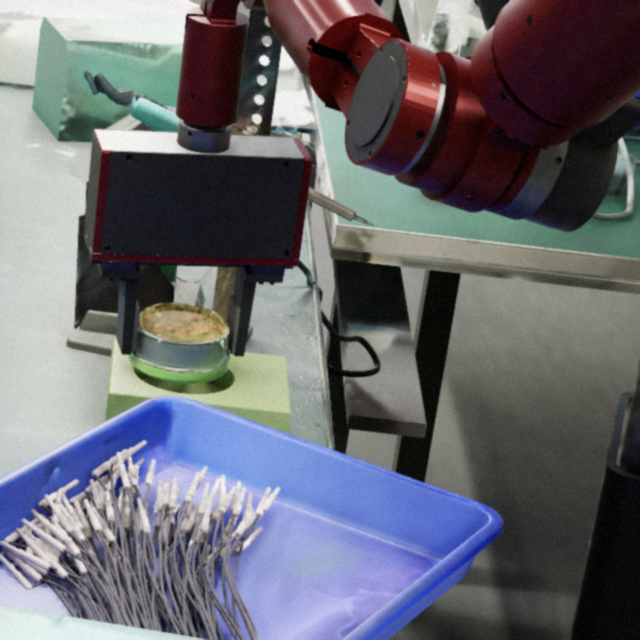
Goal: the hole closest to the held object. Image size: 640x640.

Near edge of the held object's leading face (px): (175, 384)
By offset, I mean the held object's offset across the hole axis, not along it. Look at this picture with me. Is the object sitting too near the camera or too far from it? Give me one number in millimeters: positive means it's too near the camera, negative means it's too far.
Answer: -4.7 mm
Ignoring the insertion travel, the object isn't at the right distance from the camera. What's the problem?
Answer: It's too far from the camera.
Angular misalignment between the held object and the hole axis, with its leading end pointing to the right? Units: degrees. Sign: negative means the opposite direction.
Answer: +0.2
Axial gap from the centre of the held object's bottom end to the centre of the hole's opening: 7.2 mm
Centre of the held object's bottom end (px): (178, 360)
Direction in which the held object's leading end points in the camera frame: [-0.14, 0.89, 0.44]
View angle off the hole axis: 67.2 degrees
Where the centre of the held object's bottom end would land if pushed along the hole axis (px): (177, 369)
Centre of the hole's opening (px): (184, 373)
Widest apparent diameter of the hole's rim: 102 px
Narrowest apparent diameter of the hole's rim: 40 px
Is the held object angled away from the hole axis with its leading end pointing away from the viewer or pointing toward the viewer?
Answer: Away
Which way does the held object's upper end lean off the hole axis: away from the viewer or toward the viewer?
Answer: Toward
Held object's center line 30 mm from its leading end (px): (183, 324)
